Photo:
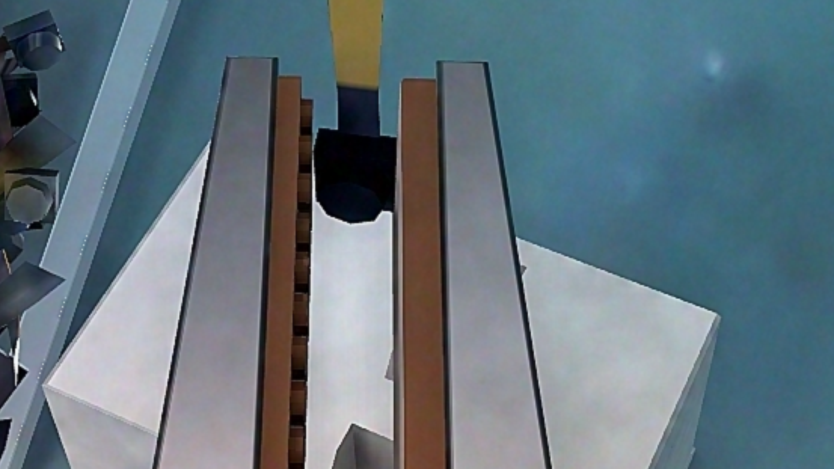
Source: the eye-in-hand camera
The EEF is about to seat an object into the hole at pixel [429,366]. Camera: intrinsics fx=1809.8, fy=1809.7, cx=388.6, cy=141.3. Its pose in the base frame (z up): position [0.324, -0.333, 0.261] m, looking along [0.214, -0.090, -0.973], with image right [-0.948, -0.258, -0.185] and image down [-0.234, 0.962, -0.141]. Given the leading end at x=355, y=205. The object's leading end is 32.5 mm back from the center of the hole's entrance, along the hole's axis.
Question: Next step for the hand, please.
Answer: Turn the object 17 deg clockwise, as seen from its rear end. Shift the object 6.5 mm right and 1.9 mm away from the camera. Then push it straight in.

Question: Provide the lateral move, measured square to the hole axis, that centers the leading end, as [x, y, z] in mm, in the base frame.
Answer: [-5.4, -3.5, -2.1]

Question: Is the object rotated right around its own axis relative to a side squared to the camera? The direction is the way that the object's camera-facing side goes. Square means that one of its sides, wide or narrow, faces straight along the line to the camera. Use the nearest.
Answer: No

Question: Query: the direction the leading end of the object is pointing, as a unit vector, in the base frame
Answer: [0.01, 0.54, -0.84]

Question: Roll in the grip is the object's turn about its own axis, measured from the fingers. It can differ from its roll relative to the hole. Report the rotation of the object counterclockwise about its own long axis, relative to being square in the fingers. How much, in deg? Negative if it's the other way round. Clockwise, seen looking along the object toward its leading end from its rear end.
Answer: -10

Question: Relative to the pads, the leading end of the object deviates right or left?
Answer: Right

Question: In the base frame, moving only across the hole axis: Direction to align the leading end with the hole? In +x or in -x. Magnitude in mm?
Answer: -x, 5.4 mm

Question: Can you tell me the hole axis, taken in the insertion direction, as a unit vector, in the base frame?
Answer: [0.00, 0.51, -0.86]

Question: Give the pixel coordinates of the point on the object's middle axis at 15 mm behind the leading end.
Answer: x=352, y=98

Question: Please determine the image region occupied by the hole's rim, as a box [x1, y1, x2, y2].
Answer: [386, 328, 479, 401]

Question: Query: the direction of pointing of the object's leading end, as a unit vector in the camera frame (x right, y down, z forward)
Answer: [0.01, 0.64, 0.77]

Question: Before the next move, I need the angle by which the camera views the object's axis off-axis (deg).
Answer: 38 deg

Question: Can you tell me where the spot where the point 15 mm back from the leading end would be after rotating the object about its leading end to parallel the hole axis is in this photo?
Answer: x=348, y=103

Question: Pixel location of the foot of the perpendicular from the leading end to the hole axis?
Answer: x=425, y=185

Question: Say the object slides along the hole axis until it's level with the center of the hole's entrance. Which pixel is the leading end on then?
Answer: x=368, y=384
